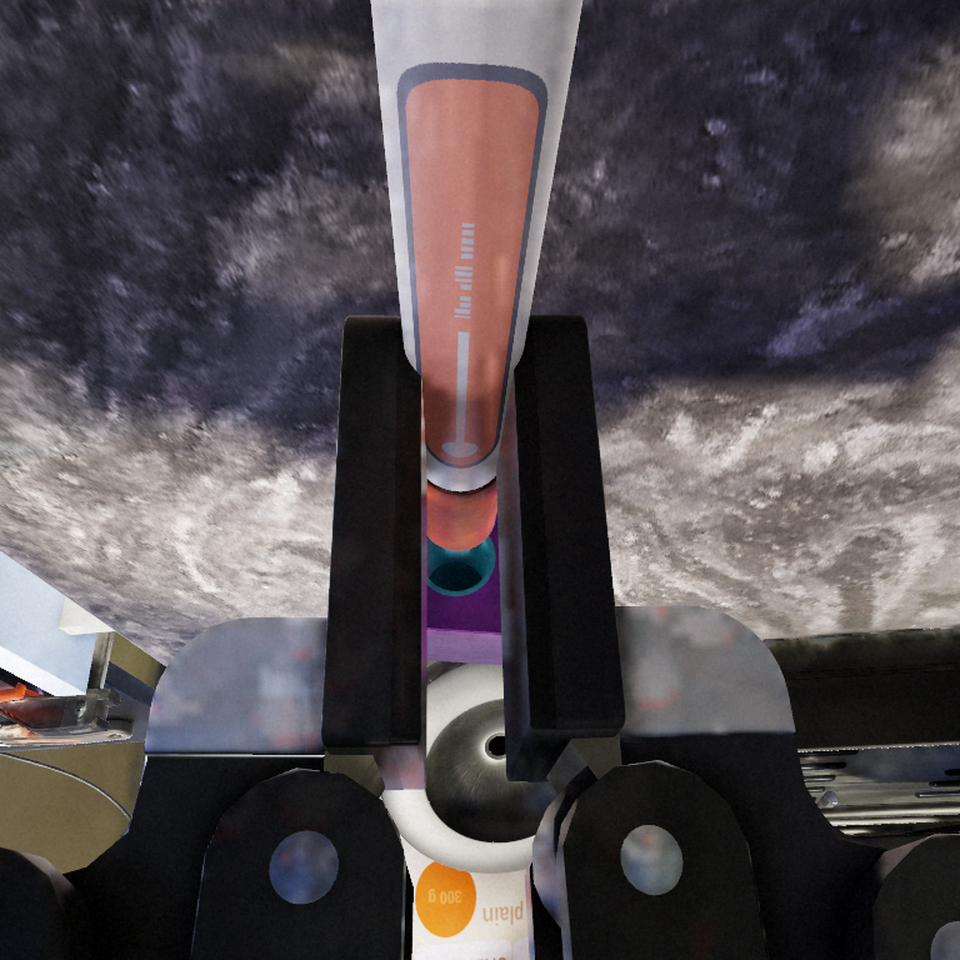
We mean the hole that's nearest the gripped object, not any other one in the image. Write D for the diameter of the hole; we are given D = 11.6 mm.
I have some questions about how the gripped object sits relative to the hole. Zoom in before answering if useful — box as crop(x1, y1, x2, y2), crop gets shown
crop(250, 380, 540, 670)
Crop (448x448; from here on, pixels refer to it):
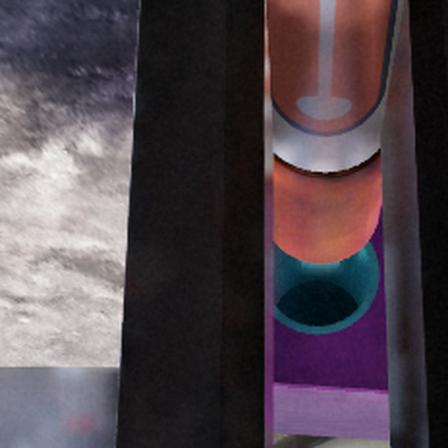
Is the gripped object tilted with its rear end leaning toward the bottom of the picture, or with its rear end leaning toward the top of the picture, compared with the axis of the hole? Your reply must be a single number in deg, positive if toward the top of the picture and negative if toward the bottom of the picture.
1
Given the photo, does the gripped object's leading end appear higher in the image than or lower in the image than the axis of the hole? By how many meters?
lower, 0.0020 m
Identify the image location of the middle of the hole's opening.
(317, 273)
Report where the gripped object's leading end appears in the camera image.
(321, 208)
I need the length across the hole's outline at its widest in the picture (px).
107 px
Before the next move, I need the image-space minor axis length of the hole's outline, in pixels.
104 px
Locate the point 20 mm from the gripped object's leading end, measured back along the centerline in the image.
(323, 125)
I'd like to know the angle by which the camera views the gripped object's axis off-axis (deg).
18 degrees
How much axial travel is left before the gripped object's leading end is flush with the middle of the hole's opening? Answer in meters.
Can't tell exactly when looking along the axis: roughly 0.0220 to 0.0380 m. A look from the side would help.
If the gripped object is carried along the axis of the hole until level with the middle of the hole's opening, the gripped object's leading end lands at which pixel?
(319, 291)
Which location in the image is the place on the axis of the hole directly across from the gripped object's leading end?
(318, 185)
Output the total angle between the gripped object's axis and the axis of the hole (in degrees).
1 degree
